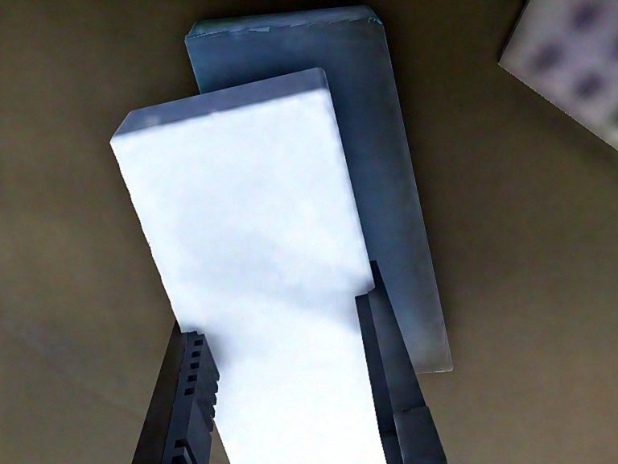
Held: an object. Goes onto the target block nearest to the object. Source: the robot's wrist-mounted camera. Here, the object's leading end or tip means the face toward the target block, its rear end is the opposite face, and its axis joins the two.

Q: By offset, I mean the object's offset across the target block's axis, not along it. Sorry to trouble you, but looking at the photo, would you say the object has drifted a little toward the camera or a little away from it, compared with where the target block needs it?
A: away

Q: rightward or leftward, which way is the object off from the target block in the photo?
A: leftward
